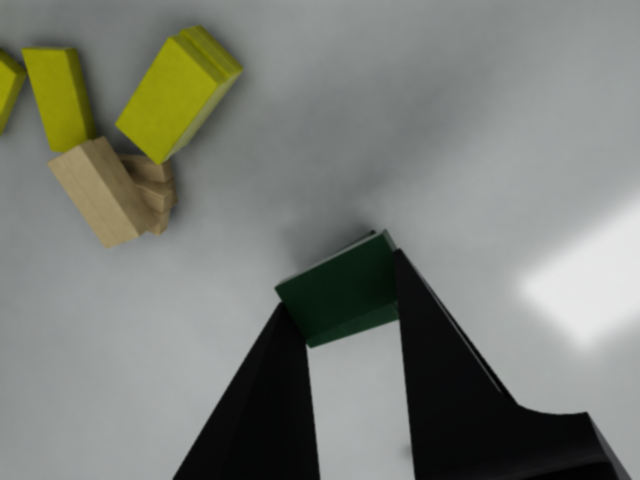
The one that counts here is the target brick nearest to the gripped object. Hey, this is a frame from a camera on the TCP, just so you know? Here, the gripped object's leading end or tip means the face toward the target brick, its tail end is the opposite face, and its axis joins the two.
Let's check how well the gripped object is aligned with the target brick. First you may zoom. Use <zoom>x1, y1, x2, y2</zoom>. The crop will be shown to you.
<zoom>260, 90, 550, 380</zoom>
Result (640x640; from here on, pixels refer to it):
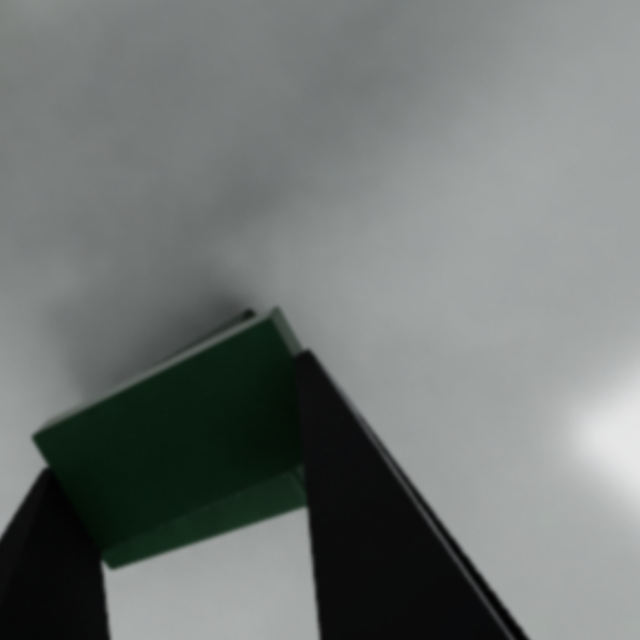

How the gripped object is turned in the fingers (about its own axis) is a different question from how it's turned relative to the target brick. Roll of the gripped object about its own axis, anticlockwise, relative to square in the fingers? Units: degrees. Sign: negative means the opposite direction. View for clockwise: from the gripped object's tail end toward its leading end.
1

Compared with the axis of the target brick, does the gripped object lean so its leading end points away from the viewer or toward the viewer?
Away

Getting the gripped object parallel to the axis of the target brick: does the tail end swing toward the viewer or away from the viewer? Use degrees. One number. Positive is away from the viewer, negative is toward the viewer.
12

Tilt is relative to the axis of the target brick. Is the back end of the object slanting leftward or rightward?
It slants leftward.

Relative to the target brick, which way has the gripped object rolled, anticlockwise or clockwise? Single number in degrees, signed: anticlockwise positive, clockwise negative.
1

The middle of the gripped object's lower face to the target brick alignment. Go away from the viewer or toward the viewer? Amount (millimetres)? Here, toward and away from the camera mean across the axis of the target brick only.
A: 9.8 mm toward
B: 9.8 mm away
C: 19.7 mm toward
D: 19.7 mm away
D

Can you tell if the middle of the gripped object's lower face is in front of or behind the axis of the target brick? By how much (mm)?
19.7 mm in front

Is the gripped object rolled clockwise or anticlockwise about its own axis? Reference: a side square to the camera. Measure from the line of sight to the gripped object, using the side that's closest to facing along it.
Clockwise

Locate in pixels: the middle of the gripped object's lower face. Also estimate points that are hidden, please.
(191, 425)

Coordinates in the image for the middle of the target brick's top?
(173, 494)

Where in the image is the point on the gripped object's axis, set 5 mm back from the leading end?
(183, 437)

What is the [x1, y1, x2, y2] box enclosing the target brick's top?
[40, 401, 317, 575]

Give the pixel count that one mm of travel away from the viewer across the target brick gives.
4.6

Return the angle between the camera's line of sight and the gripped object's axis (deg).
26

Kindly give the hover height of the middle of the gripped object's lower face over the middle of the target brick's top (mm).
6.6

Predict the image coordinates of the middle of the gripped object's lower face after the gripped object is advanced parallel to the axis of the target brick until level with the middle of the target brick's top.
(202, 402)
